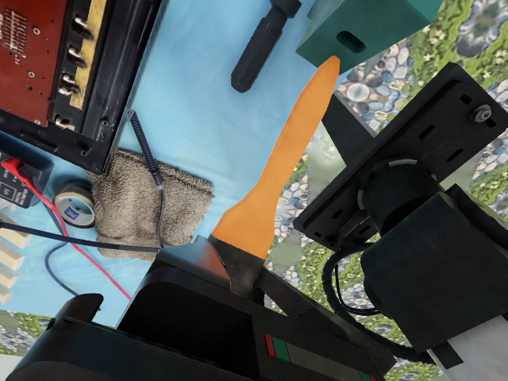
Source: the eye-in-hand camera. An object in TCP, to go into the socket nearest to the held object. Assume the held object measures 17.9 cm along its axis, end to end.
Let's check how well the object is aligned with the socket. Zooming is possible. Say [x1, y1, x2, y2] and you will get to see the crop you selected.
[260, 10, 420, 170]
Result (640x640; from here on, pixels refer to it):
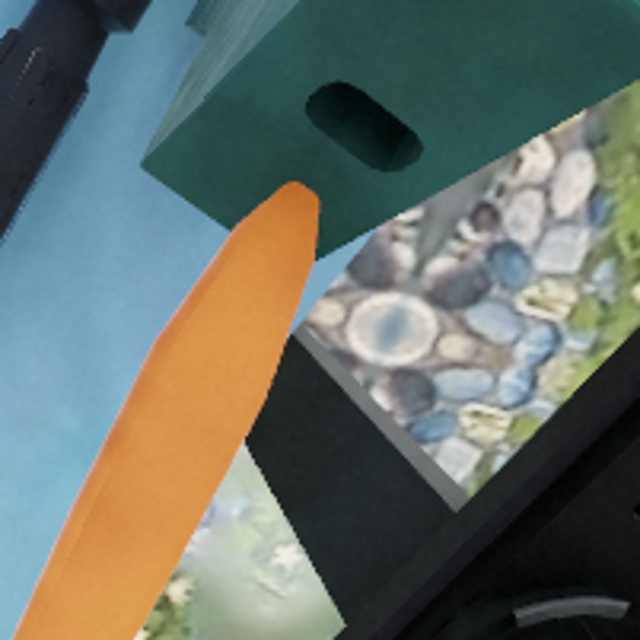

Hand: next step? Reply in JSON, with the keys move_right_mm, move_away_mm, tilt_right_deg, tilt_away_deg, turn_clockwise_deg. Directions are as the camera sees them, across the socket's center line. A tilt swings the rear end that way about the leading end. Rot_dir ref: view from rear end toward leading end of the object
{"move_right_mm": 3.5, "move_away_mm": -7.0, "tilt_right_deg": 0, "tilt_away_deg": 2, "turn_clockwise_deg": 0}

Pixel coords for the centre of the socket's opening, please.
(363, 128)

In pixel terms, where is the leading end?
(299, 197)

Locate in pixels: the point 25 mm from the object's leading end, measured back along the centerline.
(217, 356)

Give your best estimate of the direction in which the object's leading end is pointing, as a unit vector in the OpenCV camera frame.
[0.46, -0.89, 0.04]

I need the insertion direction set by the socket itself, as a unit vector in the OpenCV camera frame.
[0.46, -0.89, 0.01]

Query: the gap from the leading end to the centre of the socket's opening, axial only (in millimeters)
7.5

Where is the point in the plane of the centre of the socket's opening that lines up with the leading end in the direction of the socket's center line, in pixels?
(324, 149)
